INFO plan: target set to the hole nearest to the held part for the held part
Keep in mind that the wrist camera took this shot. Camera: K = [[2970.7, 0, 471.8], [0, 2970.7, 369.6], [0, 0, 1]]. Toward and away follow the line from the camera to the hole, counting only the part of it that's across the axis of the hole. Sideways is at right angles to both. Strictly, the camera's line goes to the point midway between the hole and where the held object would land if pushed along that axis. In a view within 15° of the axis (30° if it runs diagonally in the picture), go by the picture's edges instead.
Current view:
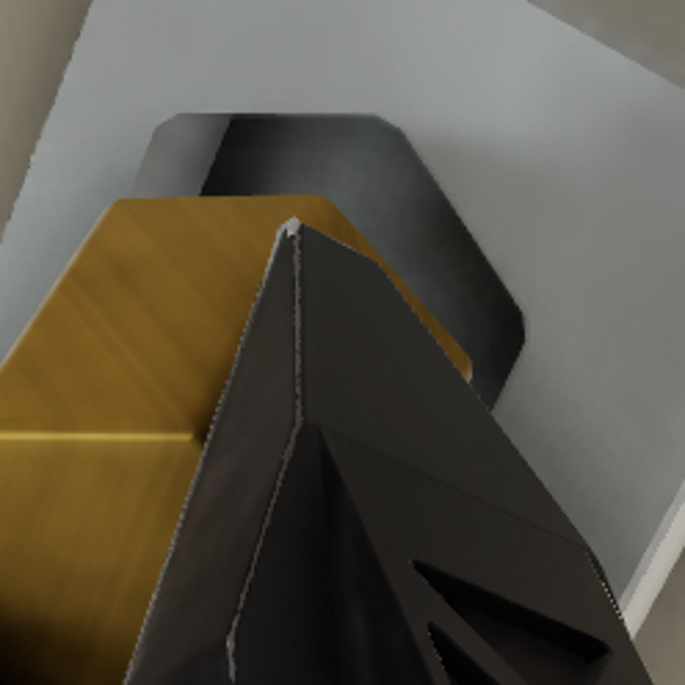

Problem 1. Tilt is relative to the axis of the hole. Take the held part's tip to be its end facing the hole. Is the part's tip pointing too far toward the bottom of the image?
No

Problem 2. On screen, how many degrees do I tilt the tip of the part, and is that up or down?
14°, down

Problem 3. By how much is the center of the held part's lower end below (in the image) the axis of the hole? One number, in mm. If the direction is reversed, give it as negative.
0.3

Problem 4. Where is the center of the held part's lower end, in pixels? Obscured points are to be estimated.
[264, 356]

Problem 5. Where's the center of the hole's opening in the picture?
[300, 319]

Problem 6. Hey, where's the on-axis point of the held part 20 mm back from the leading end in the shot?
[127, 605]

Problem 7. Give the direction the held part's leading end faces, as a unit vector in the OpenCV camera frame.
[0.26, -0.57, 0.78]

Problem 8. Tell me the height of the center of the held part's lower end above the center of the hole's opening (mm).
4.8 mm

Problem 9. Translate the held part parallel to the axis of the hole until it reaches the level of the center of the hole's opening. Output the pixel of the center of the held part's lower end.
[303, 324]

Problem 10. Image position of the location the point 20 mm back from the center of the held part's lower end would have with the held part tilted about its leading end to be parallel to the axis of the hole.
[81, 507]

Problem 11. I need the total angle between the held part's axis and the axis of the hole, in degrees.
15°
